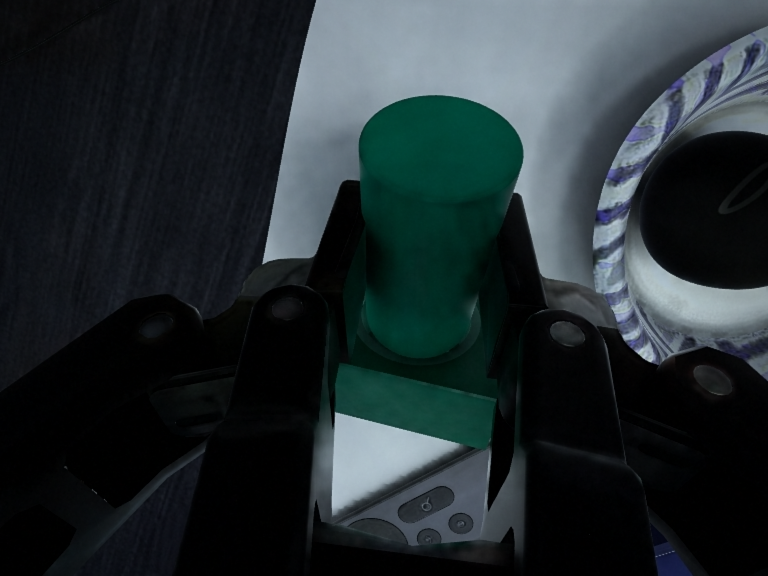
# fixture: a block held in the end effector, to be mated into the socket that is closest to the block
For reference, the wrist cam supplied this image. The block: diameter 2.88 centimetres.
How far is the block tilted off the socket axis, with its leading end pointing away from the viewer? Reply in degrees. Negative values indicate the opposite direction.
14
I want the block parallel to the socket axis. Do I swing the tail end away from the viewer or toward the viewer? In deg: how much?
14 degrees away
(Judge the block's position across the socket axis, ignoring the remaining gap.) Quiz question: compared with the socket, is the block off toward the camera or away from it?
Toward it
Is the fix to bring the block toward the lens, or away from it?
Away from the lens, 3 mm.
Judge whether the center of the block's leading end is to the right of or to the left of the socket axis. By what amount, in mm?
0 mm
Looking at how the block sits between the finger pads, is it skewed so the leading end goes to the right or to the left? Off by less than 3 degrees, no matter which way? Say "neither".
neither
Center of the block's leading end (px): [417, 312]
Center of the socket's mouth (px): [416, 314]
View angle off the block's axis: 31 degrees
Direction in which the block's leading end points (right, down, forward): [-0.01, 0.56, 0.83]
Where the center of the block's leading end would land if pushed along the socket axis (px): [416, 322]
